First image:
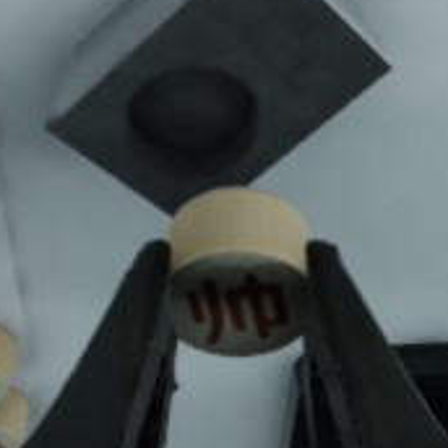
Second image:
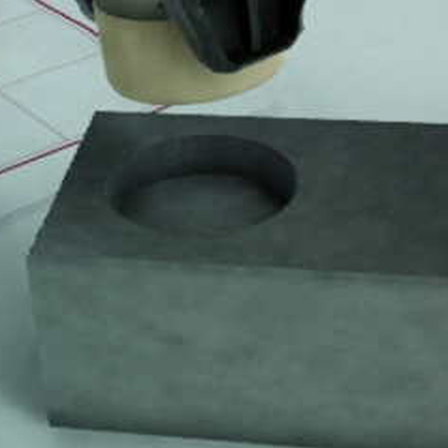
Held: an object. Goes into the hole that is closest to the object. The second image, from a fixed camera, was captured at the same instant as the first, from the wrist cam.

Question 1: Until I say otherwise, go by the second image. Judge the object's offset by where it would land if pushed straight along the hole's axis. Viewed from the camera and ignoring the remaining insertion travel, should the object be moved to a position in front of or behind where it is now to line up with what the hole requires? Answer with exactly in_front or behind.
behind

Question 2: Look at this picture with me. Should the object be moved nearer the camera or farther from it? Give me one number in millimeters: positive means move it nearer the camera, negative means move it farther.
-9.2 mm

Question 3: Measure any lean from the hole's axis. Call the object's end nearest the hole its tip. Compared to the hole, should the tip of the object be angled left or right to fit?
Left.

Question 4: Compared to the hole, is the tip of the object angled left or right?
Right.

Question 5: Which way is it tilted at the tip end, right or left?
right

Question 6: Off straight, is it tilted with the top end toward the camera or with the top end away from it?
Top away

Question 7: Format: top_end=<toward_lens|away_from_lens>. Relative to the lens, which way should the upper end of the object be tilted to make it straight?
top_end=toward_lens

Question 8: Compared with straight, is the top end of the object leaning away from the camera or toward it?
Away
